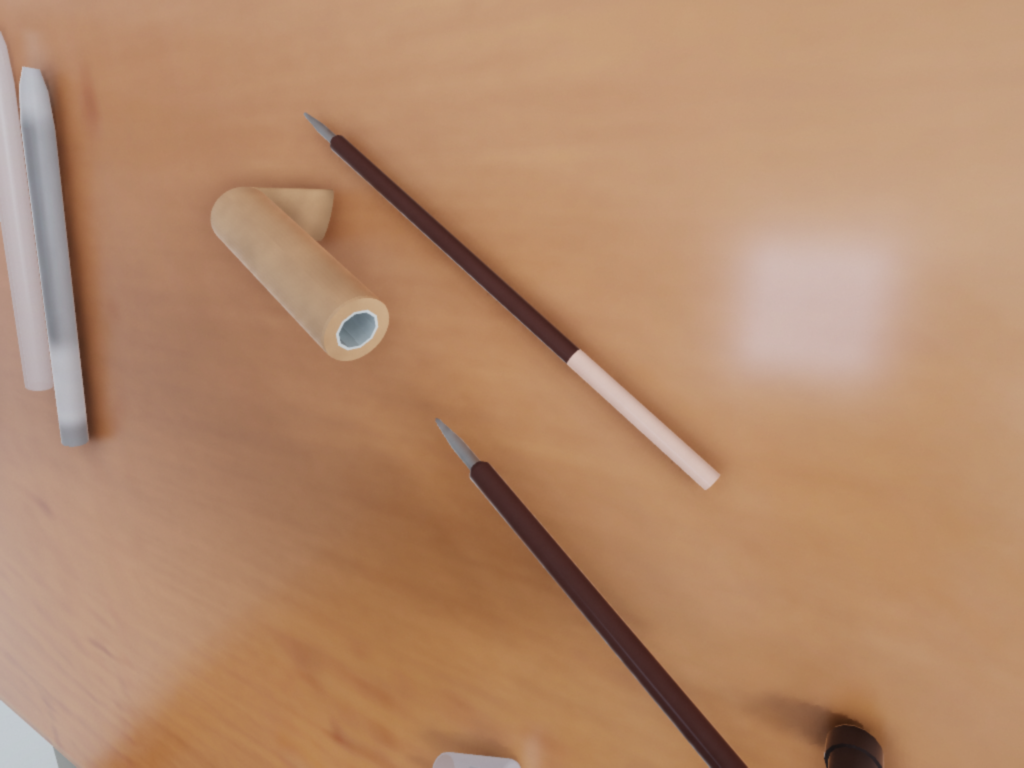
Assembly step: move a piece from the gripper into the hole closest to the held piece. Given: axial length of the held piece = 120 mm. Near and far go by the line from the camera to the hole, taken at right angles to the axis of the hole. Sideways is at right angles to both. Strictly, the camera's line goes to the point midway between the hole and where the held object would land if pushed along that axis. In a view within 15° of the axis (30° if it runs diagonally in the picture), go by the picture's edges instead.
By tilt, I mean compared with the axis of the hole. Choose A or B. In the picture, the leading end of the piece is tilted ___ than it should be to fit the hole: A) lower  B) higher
B

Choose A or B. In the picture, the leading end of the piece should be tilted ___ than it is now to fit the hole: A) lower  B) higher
A

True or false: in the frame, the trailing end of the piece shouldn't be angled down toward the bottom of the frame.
True

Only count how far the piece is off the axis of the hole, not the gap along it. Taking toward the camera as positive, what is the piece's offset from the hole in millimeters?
-7 mm

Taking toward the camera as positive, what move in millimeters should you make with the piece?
7 mm

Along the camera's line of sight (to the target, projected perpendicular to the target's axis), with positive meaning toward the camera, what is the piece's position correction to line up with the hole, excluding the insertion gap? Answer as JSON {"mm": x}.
{"mm": 7}

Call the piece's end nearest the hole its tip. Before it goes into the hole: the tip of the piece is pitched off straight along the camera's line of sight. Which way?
Toward the lens

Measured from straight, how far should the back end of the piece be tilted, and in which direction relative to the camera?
8.7°, toward the camera

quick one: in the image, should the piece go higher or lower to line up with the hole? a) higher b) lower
a

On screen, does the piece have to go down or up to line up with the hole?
Up

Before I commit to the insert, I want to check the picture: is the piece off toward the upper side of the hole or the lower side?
It's off toward the lower side in the picture.
